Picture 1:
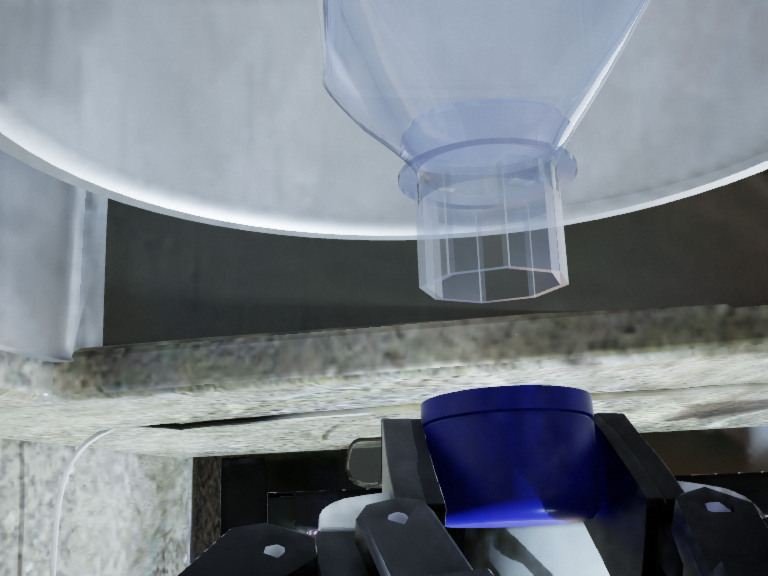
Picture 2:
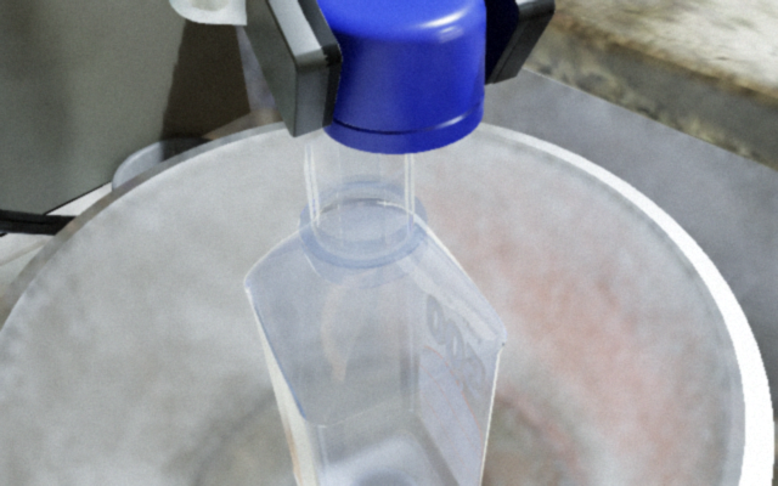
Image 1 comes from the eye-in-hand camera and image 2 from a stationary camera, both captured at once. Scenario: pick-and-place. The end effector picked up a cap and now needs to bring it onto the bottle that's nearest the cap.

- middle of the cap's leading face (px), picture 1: [505, 402]
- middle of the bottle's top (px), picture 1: [494, 286]
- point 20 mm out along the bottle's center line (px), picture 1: [502, 401]
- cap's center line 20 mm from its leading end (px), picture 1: [513, 512]
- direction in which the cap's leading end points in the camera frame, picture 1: [-0.03, -0.95, 0.31]
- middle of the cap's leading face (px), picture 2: [401, 110]
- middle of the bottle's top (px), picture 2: [358, 154]
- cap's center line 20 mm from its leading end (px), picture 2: [396, 6]
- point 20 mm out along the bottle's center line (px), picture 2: [353, 73]
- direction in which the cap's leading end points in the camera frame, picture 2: [0.06, 0.76, 0.64]
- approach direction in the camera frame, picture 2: [0.03, 0.73, 0.68]
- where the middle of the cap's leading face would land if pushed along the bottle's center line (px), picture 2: [402, 185]
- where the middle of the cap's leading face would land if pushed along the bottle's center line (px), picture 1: [498, 306]
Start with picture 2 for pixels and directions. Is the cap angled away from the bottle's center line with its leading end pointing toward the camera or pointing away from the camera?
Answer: toward
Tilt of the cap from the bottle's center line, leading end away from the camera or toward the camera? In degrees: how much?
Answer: toward, 3 degrees
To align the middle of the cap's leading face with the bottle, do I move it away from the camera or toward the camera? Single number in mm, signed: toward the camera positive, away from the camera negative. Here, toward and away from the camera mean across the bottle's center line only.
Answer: -12.3
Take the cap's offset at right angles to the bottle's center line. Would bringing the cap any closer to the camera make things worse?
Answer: Yes
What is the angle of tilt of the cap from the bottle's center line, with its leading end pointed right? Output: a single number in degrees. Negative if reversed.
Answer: 1
